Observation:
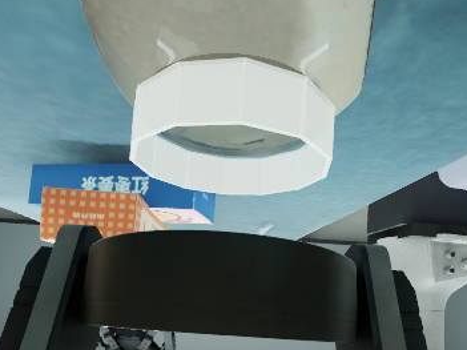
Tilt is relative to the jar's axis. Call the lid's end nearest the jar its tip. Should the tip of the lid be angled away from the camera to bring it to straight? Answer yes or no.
no

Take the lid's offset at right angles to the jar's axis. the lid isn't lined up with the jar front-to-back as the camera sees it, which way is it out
forward, toward the camera

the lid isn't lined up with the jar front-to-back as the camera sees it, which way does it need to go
back, away from the camera
